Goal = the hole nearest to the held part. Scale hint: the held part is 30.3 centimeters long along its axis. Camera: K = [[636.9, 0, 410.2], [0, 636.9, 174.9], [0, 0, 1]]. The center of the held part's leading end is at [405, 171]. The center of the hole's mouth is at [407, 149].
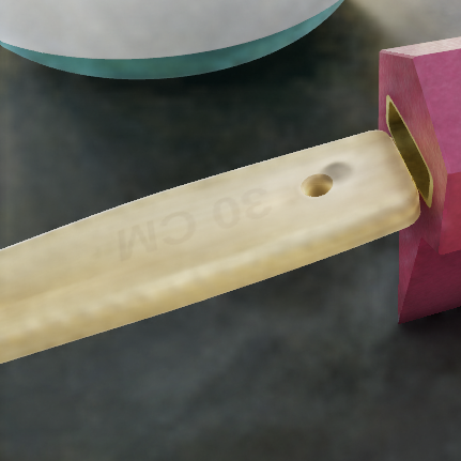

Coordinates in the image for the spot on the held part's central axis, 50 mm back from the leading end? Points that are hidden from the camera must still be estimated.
[175, 244]

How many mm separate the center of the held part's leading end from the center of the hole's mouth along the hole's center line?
1.9 mm

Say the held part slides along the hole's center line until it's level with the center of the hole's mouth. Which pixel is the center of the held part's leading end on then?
[413, 169]

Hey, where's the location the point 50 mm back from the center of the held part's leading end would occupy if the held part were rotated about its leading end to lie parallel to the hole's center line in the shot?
[167, 224]

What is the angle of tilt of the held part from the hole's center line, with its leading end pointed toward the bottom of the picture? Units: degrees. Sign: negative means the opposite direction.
-5

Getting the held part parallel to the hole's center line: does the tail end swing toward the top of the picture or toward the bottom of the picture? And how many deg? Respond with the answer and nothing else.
Up, 5°

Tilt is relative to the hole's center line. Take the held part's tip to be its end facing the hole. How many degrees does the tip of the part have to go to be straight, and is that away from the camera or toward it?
4°, away from the camera

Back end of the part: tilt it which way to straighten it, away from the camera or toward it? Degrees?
Toward the camera, 4°
